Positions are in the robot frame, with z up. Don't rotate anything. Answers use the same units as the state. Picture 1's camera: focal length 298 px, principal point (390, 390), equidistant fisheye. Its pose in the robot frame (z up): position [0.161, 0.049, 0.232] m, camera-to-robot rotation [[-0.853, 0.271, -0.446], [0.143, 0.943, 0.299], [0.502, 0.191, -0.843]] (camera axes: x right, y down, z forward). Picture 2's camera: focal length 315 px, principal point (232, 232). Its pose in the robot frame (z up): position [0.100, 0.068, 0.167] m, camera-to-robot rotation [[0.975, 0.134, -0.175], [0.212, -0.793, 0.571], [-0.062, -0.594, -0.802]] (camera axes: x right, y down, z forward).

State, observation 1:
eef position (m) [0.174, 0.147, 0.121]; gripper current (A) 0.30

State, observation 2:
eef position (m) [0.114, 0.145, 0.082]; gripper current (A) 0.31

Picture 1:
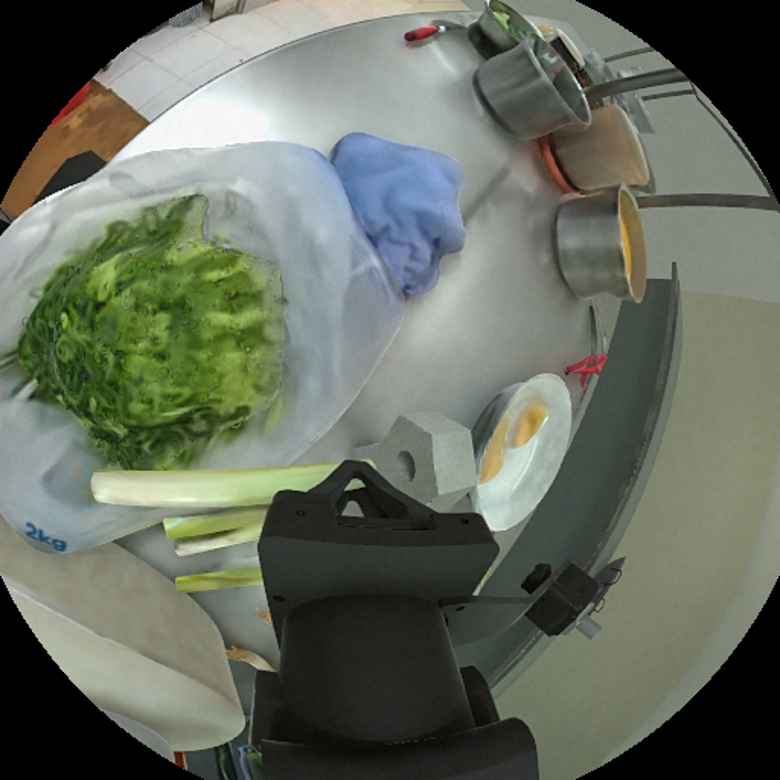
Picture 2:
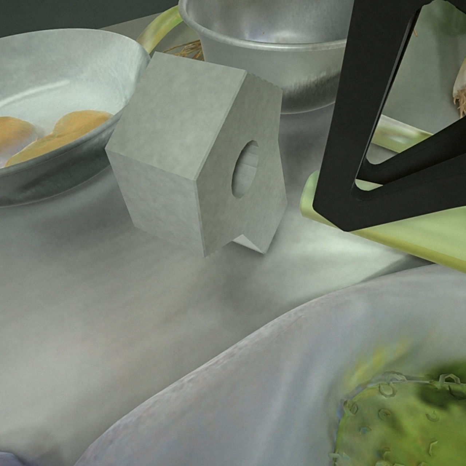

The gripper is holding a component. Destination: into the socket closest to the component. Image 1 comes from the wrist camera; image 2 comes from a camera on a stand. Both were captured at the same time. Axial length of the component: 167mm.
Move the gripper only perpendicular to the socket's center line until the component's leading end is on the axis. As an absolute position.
[0.114, 0.144, 0.084]
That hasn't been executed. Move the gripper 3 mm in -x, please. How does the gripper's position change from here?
[-0.003, 0.000, 0.000]
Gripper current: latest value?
0.31 A
